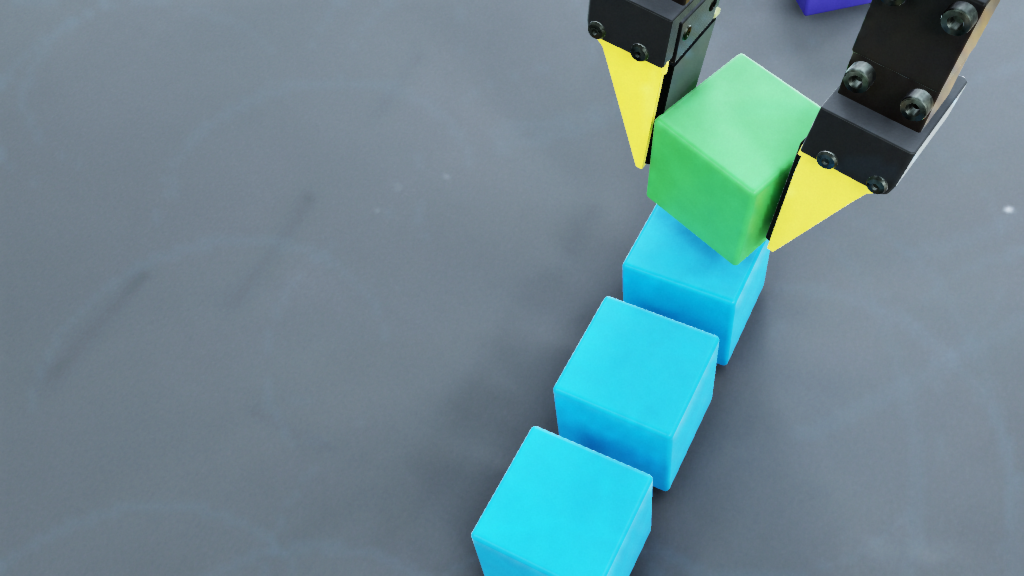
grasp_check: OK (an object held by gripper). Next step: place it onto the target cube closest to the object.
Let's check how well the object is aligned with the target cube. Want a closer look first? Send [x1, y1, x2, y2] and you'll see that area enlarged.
[510, 0, 900, 390]
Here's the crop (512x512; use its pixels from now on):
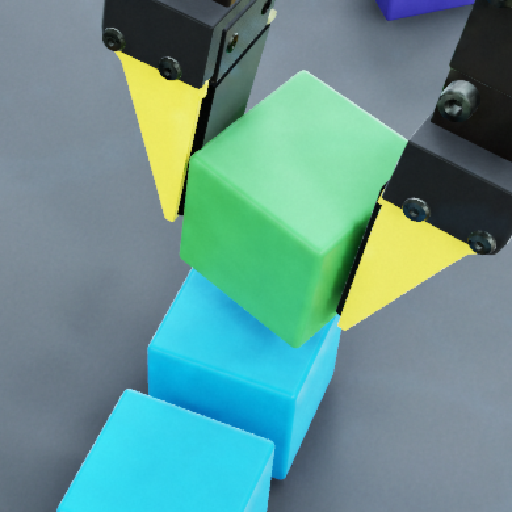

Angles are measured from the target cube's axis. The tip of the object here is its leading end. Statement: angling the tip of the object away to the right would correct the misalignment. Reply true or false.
true

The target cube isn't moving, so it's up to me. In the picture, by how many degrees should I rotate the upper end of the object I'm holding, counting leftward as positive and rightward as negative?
4°

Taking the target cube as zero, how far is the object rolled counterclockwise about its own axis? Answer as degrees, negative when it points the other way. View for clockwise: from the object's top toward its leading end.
-20

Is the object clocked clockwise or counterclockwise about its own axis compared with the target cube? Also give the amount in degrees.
20 degrees clockwise

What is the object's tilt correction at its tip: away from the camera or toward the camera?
The tip needs 4° toward the camera.

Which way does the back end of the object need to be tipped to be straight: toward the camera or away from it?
The back end needs to be tipped away from the camera.

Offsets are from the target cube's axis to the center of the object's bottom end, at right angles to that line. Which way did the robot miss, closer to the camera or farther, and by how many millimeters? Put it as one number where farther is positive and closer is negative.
+8.0 mm

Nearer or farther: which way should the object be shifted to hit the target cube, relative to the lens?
Nearer

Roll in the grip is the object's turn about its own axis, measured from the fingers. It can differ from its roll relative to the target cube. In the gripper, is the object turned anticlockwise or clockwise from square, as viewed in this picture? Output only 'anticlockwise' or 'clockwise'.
clockwise

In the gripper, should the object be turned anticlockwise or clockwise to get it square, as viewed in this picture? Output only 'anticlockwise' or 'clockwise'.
anticlockwise
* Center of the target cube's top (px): (248, 315)
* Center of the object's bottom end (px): (288, 259)
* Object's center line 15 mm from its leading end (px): (299, 210)
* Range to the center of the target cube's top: 26.1 cm
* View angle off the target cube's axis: 38 degrees
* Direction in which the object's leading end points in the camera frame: [0.05, 0.52, 0.86]
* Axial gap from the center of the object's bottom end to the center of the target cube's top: 8.1 mm
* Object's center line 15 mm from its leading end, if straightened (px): (294, 205)
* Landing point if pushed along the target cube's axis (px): (285, 286)
